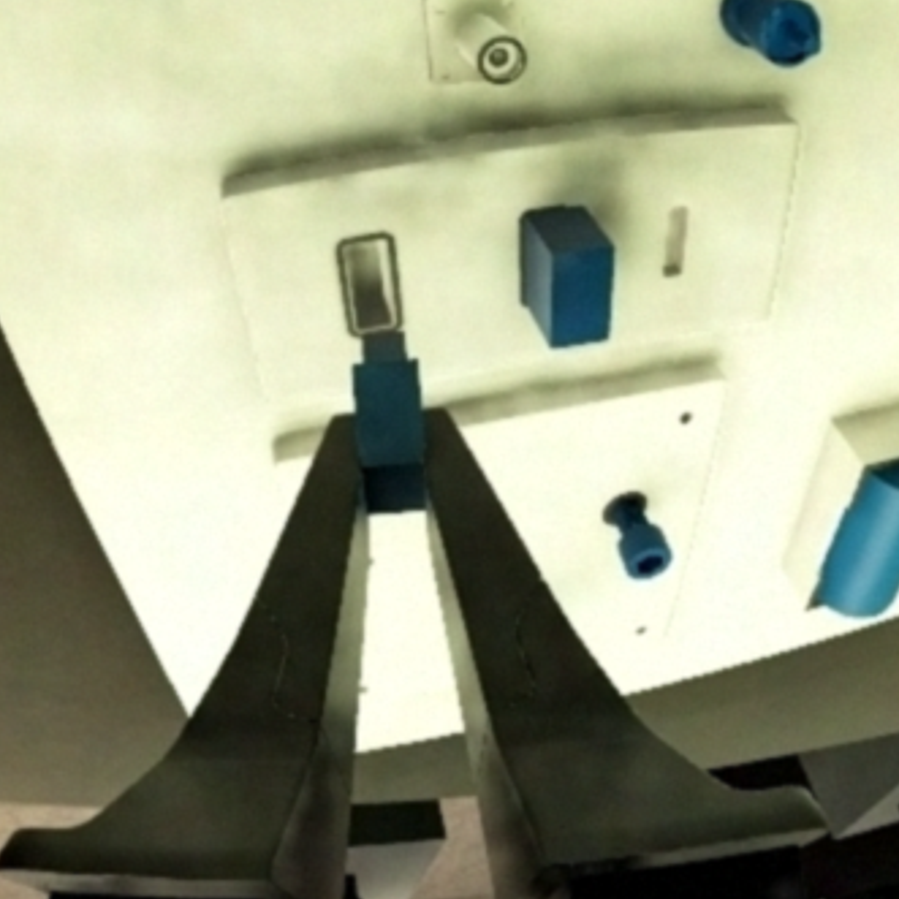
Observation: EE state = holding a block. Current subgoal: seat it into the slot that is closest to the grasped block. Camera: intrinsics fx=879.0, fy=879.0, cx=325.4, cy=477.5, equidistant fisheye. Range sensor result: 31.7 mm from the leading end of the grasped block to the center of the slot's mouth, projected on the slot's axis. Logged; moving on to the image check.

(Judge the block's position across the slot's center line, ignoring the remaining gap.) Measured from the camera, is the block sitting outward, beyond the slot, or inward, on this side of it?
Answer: Inward
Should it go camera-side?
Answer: No.
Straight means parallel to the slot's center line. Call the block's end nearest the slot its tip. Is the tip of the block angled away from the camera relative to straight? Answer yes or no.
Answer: yes
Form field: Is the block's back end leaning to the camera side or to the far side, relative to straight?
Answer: The back end leans 2° to the camera side.
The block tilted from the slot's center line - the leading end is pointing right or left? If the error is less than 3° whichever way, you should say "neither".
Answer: Right
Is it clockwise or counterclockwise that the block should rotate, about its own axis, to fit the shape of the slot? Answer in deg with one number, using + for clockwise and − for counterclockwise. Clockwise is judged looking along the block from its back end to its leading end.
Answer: 0
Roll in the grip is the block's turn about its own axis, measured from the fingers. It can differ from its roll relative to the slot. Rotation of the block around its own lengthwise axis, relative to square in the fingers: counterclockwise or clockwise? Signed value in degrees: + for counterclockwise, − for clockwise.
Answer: +1
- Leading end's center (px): (388, 378)
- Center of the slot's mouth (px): (370, 287)
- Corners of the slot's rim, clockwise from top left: (344, 247), (384, 240), (394, 324), (357, 331)
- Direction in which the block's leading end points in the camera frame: [0.01, -0.69, 0.72]
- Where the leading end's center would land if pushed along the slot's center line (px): (358, 278)
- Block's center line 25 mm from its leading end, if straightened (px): (419, 485)
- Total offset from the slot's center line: 3.3 mm
